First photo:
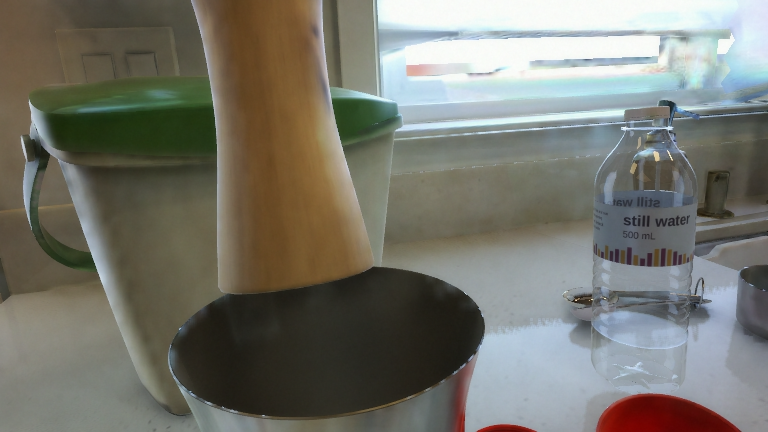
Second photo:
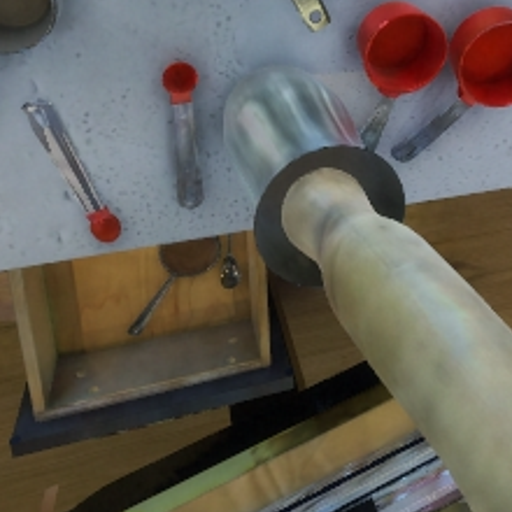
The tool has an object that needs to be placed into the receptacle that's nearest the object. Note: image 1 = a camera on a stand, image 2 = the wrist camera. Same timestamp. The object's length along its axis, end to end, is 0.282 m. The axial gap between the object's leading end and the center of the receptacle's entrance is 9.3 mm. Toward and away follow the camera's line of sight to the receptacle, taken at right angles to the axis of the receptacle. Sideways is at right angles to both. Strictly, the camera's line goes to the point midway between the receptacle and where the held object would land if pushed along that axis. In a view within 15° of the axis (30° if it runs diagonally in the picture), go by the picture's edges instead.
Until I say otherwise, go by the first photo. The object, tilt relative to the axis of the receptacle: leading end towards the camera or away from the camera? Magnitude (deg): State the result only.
14.0° towards
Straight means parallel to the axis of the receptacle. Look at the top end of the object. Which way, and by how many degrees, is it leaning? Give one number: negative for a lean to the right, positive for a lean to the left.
+3.3°
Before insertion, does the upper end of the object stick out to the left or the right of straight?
left
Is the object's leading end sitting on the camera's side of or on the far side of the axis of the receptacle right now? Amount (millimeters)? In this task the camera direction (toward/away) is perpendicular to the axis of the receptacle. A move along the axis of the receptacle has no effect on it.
9.4 mm to the far side
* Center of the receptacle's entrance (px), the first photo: (331, 322)
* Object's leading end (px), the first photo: (299, 279)
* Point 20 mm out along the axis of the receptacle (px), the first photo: (325, 250)
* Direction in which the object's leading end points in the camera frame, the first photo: [0.15, 0.99, 0.02]
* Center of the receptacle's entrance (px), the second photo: (332, 217)
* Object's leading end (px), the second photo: (324, 210)
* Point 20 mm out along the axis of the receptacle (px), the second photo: (343, 238)
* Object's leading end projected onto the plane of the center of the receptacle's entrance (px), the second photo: (319, 201)
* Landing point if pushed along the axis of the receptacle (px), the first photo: (302, 310)
